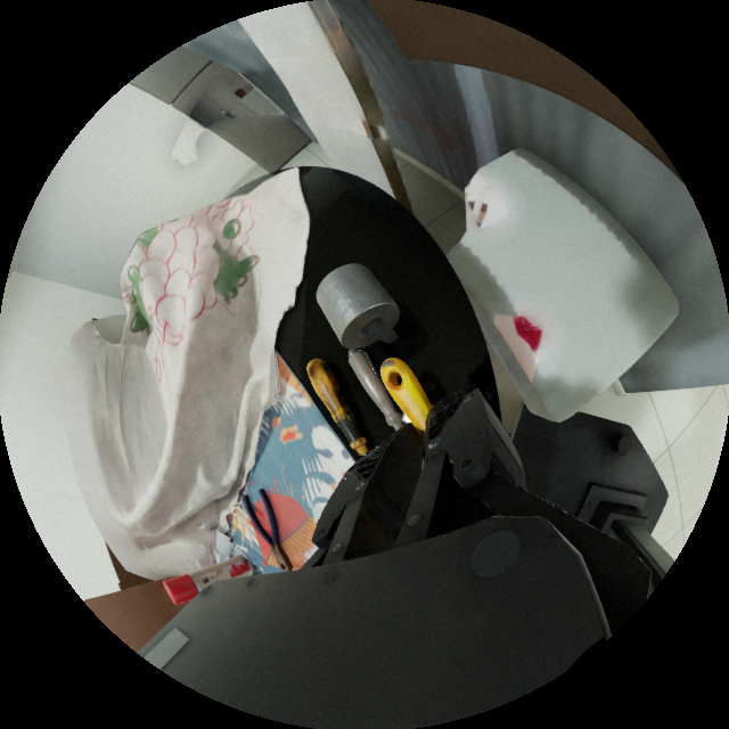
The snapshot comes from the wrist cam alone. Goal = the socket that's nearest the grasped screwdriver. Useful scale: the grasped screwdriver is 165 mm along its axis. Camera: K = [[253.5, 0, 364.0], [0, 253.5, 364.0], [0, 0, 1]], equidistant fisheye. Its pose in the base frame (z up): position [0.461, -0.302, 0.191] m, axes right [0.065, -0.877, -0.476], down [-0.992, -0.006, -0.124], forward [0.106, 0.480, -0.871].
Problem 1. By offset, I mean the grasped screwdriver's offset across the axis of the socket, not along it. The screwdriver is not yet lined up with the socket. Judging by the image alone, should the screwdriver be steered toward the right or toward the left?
Toward the right

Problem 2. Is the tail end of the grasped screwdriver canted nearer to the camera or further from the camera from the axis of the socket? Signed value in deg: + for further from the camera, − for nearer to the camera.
-2

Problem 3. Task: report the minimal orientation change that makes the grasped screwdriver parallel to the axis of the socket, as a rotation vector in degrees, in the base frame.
[1, -2, -1]

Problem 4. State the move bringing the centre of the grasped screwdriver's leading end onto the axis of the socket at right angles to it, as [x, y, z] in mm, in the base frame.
[1.9, -2.6, -0.5]

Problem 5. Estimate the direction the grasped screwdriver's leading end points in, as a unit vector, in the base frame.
[0.79, 0.61, -0.04]

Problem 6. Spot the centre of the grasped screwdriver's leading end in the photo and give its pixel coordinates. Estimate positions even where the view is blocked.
[386, 359]

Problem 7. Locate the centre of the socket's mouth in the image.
[371, 328]

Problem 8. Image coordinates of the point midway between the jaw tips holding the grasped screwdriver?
[426, 419]

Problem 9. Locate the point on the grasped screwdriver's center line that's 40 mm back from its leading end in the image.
[419, 411]

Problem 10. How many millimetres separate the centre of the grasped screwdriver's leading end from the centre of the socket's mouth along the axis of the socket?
26 mm

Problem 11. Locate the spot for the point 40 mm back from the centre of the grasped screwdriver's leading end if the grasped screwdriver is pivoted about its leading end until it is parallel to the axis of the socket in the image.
[419, 412]

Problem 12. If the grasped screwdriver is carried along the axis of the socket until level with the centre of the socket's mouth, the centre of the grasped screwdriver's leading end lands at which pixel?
[367, 330]

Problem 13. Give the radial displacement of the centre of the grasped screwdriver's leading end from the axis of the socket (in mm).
3 mm
